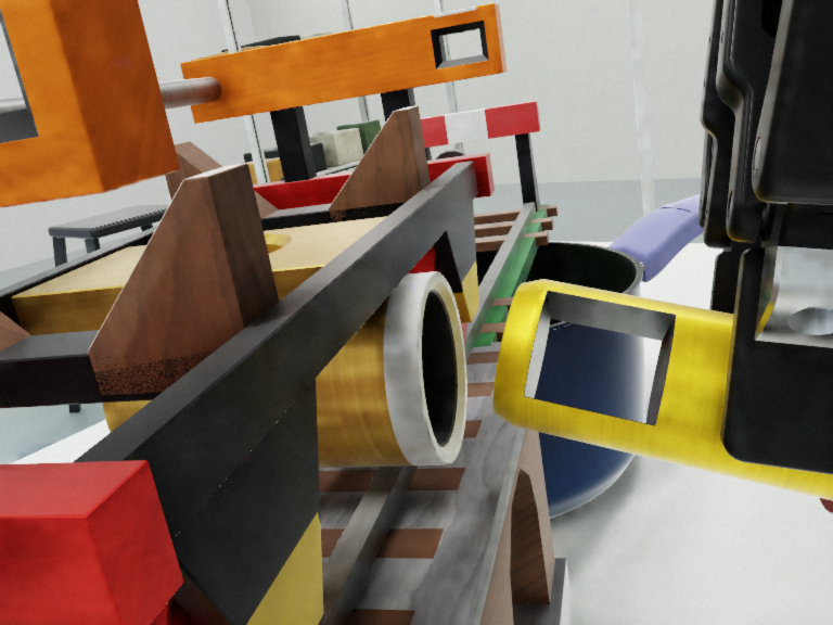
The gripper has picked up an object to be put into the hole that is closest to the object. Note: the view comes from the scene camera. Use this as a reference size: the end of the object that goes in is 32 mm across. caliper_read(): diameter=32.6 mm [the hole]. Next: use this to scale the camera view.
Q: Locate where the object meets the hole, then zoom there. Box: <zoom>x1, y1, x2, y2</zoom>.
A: <zoom>300, 150, 730, 580</zoom>
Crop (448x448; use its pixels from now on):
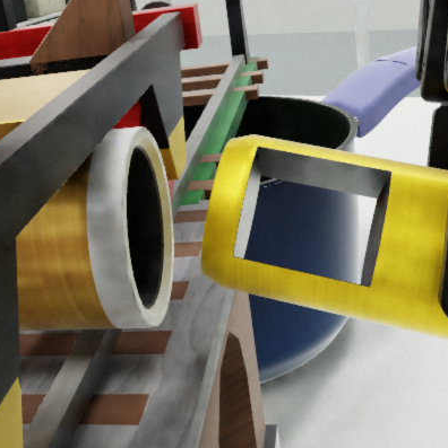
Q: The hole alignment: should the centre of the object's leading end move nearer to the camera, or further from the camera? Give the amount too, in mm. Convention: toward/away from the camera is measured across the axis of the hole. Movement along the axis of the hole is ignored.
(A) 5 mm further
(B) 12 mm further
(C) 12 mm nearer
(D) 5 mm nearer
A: D
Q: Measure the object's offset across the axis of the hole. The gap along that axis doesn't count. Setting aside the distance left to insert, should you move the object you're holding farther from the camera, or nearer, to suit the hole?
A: Nearer
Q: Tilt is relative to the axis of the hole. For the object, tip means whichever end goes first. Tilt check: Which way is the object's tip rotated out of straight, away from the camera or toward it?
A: The tip is rotated 2° toward the camera.
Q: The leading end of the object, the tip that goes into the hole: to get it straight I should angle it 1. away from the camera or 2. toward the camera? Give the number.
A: 1
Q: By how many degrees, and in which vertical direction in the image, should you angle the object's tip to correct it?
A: 15° down
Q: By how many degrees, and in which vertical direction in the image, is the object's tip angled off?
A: 15° up
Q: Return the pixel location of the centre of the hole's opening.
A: x=149, y=225
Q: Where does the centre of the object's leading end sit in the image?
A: x=217, y=206
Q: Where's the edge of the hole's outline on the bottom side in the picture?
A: x=154, y=311
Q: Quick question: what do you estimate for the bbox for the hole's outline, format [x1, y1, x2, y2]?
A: [126, 139, 168, 310]
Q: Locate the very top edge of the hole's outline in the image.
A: x=145, y=139
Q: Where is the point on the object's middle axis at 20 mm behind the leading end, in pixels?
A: x=314, y=226
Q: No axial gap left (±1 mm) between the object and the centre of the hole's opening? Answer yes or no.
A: No
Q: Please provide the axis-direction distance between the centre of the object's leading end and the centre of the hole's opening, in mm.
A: 13
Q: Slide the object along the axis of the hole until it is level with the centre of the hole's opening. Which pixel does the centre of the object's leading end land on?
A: x=154, y=209
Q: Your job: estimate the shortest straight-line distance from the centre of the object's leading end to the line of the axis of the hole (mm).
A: 6
